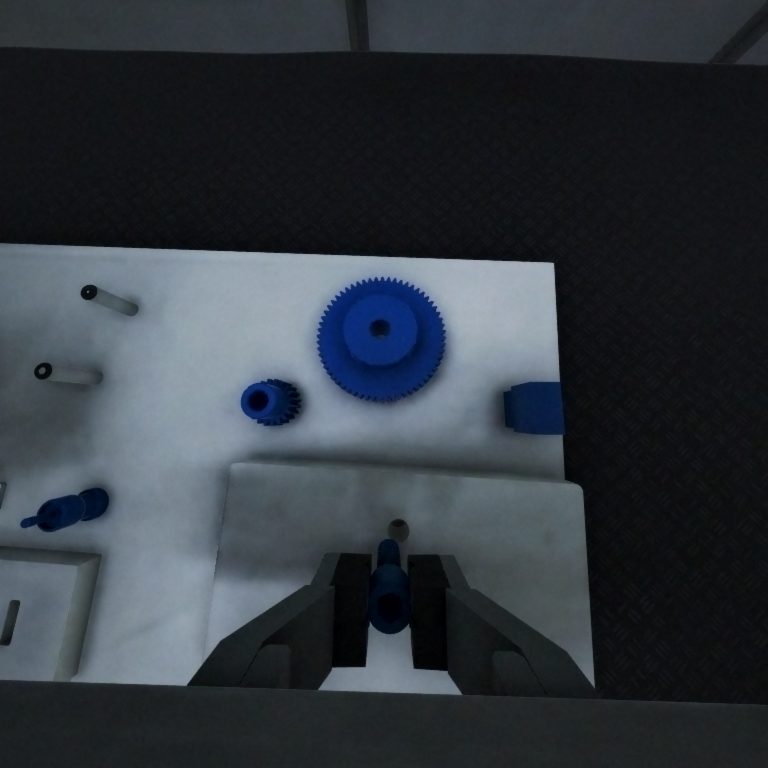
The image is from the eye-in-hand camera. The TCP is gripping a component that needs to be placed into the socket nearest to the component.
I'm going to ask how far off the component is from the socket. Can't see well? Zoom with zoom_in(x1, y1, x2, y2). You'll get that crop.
zoom_in(350, 500, 470, 620)
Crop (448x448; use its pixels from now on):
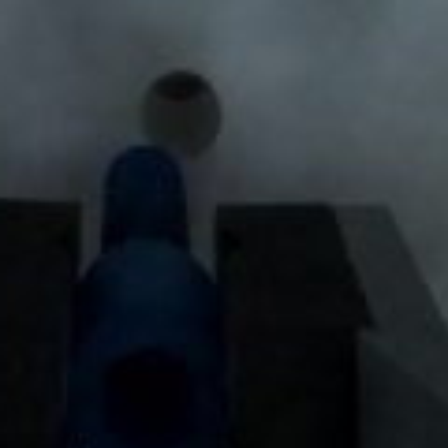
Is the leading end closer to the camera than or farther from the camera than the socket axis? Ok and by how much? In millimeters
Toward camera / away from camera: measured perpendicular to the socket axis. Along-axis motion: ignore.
3.7 mm farther
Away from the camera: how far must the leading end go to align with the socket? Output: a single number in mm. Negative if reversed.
-3.7
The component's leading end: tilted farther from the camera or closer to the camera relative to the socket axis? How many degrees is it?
0 deg
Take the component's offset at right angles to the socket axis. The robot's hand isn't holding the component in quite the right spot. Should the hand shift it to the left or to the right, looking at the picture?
It should shift it to the right.
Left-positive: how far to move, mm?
-4.2 mm
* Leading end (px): (144, 184)
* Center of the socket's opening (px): (181, 115)
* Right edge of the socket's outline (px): (221, 114)
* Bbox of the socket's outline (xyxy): [141, 72, 221, 159]
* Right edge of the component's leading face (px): (184, 183)
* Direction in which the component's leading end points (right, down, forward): [0.01, 0.15, 0.99]
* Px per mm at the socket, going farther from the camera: 9.7
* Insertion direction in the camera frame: [0.02, 0.14, 0.99]
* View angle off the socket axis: 25 deg
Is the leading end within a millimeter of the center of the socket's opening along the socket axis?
No
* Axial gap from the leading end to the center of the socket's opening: 6.2 mm
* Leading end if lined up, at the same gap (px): (183, 145)
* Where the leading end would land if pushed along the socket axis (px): (144, 152)
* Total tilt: 1 deg
